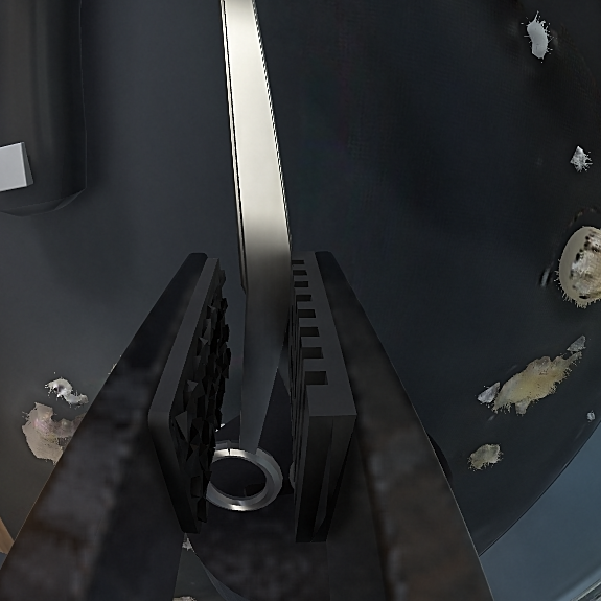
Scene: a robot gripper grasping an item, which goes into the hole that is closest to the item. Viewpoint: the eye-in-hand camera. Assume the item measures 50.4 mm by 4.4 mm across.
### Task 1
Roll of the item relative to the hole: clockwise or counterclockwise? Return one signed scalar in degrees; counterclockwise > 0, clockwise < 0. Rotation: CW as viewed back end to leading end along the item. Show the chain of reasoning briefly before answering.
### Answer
Across its leading end, its midline runs from x=228, y=508 to x=349, y=501
Matched to the hole, that would run from x=228, y=514 to x=348, y=496
So it's rolled about 6° clockwise
Answer: -6

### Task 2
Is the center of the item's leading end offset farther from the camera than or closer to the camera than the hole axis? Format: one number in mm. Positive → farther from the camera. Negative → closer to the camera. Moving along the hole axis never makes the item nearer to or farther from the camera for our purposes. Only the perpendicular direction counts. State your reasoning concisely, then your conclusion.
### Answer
Leading end at x=288, y=506, hole at x=318, y=482
Gap along the axis ≈ 11.7 mm
Pushed straight in, it lands at x=290, y=525
Its miss has a component of 41.9 px closer to the camera
Scale that way ≈ 2.47 px/mm
Offset = 41.9 / 2.47 = 17.0 mm
Answer: -17.0

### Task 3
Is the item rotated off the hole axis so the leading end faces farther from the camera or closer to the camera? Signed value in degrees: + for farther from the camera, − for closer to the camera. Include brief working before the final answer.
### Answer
If it were straight, the item would be seen about 32° from end-on
It's seen about 32° from end-on
Its back end leans 32 - 32 = 0°
Answer: 0

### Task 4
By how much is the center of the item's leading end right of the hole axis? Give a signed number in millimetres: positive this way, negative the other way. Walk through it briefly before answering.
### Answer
Leading end at x=288, y=506, hole at x=318, y=482
Gap along the axis ≈ 11.7 mm
Pushed straight in, it lands at x=290, y=525
Its miss has a component of 29.6 px left
Scale that way ≈ 3.04 px/mm
Offset = 29.6 / 3.04 = 9.7 mm
Answer: -9.7
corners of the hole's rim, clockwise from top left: x=242, y=485, x=388, y=460, x=393, y=474, x=243, y=500
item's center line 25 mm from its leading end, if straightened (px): x=284, y=455
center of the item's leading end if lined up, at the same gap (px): x=319, y=461
